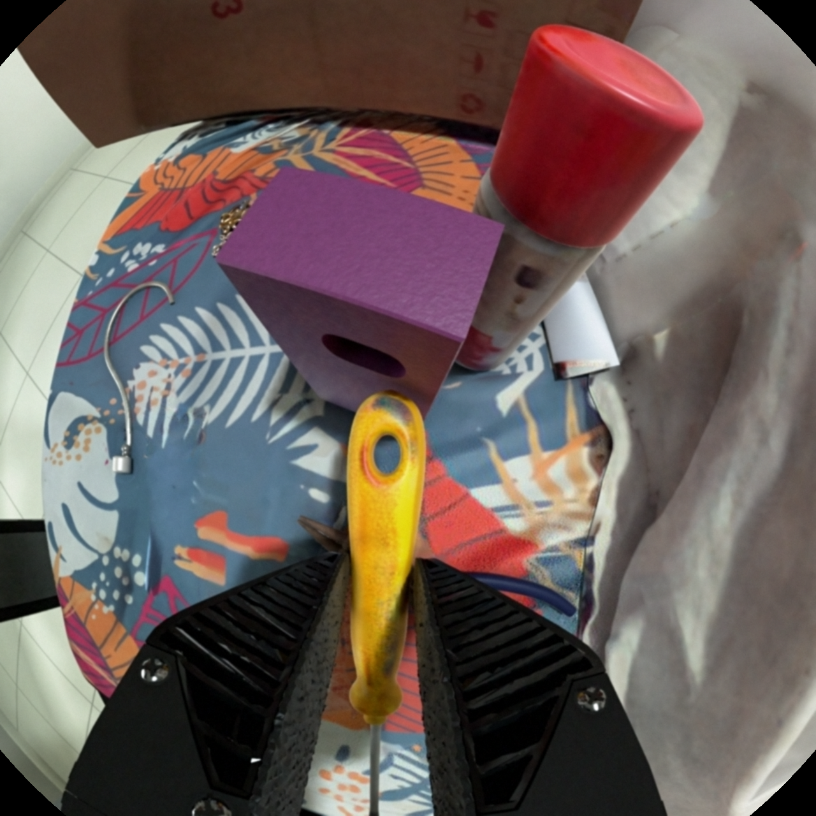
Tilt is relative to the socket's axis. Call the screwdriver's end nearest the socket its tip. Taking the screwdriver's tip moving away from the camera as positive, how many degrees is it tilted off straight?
-2.5°
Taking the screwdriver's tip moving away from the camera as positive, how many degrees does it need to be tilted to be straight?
2.5°
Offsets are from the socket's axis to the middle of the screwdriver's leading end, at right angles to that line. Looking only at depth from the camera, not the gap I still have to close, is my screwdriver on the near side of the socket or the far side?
It's on the far side.
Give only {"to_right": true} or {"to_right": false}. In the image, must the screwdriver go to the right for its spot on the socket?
{"to_right": false}
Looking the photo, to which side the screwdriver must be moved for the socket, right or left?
Left
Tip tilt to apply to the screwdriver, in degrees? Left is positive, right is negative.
-18.4°
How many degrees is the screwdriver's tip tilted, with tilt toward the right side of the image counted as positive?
-18.4°
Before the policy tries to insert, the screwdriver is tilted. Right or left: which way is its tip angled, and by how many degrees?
Left, 18.4 degrees
